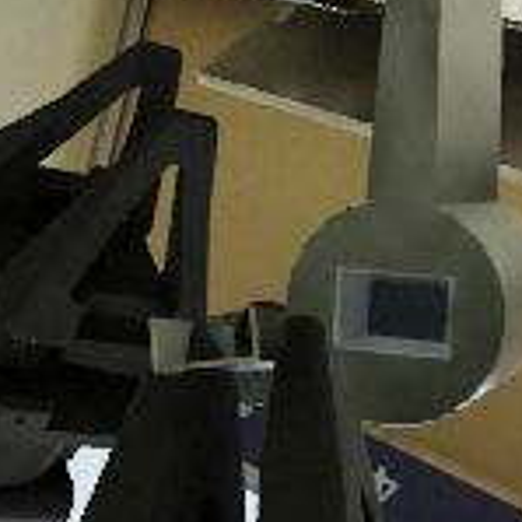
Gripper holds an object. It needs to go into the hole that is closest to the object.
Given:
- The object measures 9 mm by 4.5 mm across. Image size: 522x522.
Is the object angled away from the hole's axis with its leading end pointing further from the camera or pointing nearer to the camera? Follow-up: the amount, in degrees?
further, 10°
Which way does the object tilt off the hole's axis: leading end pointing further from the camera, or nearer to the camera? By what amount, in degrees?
further, 10°
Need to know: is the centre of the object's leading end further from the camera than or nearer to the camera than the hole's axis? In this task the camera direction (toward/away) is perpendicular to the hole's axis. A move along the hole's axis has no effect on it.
further
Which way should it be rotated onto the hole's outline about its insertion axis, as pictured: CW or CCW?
CW
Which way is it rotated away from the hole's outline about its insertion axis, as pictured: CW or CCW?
CCW
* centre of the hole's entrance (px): (392, 312)
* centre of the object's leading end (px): (273, 345)
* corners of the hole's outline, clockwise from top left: (341, 270), (449, 280), (445, 355), (337, 344)
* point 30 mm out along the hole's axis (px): (310, 338)
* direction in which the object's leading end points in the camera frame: [0.20, 0.08, 0.98]
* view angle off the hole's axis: 17°
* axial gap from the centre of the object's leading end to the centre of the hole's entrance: 35.6 mm
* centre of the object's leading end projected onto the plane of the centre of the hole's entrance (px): (378, 313)
